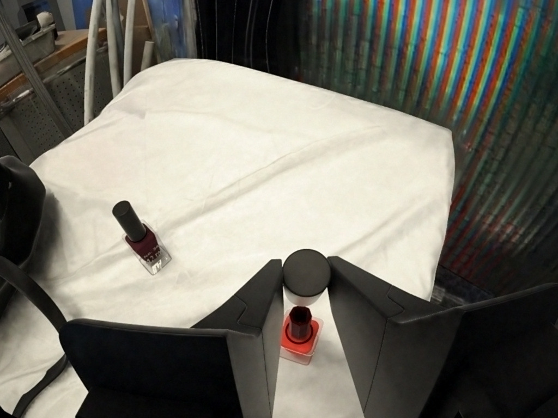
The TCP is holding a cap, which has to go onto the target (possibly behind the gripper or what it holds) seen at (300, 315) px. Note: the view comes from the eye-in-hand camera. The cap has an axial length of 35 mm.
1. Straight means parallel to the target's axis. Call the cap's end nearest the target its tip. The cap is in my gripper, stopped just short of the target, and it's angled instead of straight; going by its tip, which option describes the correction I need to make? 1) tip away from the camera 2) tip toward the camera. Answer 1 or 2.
2
